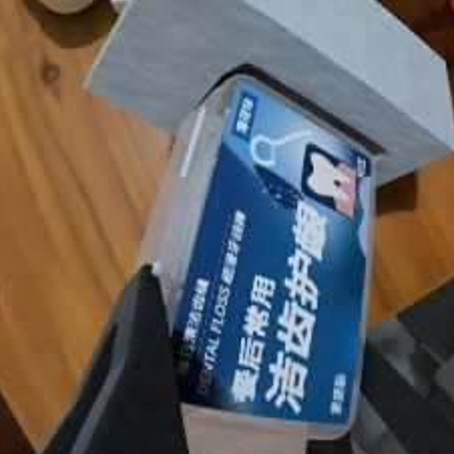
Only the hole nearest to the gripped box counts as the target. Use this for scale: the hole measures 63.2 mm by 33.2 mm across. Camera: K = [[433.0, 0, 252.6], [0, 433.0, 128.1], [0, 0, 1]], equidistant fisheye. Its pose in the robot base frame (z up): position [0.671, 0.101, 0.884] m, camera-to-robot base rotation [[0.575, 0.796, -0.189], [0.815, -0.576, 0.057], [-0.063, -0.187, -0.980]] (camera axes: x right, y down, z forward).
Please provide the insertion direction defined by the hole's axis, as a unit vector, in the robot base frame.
[-0.64, 0.63, -0.43]
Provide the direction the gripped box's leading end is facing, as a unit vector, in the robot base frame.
[-0.65, 0.63, -0.42]
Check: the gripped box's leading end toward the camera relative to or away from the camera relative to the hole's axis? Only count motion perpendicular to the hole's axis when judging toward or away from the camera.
Toward
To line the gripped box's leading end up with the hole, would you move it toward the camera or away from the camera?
Away
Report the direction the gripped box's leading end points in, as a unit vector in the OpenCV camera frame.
[0.17, -0.80, 0.57]
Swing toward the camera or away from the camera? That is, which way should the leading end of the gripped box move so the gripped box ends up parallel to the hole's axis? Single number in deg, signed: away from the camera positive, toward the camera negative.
0
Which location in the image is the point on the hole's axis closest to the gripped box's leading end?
x=291, y=136
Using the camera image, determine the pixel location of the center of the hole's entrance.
x=292, y=132
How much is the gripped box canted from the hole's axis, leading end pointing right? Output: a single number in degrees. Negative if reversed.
0
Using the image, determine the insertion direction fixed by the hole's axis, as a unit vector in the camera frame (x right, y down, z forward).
[0.17, -0.80, 0.58]
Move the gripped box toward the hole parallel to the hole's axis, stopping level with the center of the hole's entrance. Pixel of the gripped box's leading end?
x=283, y=125
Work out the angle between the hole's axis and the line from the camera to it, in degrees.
54
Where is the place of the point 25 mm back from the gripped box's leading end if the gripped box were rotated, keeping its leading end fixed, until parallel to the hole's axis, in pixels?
x=271, y=198
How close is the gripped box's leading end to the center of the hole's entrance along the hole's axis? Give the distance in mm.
1.6 mm
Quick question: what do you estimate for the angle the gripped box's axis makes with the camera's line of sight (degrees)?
55
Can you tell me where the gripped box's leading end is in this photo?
x=282, y=129
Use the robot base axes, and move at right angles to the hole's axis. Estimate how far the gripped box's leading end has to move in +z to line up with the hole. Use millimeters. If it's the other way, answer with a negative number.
-2.5
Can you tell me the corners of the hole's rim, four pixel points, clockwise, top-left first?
x=187, y=109, x=241, y=57, x=393, y=154, x=328, y=185
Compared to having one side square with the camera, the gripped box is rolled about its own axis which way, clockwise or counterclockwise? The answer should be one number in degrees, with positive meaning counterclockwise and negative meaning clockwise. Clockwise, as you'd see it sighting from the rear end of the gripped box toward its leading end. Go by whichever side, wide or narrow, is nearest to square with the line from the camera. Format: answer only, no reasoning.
-33
